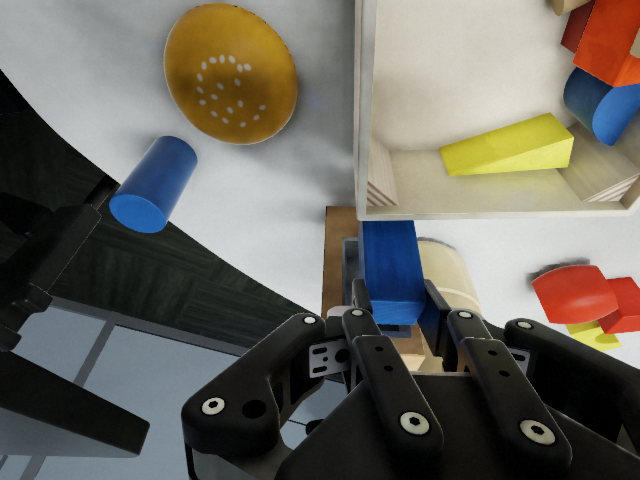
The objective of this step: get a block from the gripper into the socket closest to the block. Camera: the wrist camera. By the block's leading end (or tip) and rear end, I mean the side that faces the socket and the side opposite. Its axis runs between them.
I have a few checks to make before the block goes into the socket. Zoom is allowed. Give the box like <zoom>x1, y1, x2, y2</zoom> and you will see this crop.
<zoom>280, 220, 470, 410</zoom>
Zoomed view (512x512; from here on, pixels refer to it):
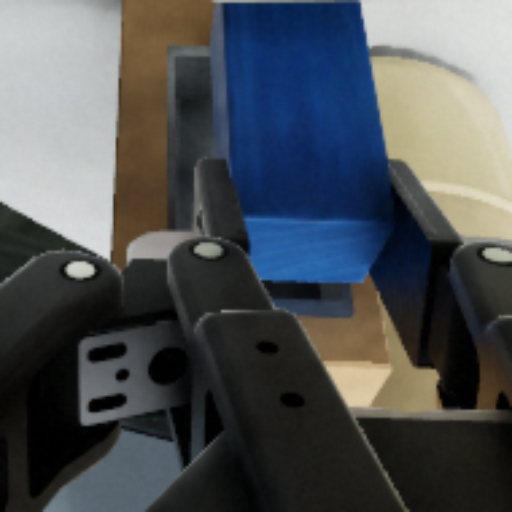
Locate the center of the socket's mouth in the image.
(249, 164)
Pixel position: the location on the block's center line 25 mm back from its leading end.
(297, 88)
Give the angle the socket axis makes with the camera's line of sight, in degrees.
36 degrees
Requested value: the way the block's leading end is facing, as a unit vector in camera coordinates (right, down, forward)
[0.02, 0.58, 0.81]
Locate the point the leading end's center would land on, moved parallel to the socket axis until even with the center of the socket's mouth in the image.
(276, 162)
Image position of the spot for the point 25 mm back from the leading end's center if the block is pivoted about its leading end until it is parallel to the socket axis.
(299, 77)
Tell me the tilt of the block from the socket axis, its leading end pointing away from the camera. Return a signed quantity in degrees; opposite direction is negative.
7
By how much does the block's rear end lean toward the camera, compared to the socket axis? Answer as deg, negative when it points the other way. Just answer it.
7
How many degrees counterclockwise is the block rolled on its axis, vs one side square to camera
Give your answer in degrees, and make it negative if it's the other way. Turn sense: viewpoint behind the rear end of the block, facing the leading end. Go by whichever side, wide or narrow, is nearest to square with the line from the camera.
19
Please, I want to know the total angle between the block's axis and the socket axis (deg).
7 degrees
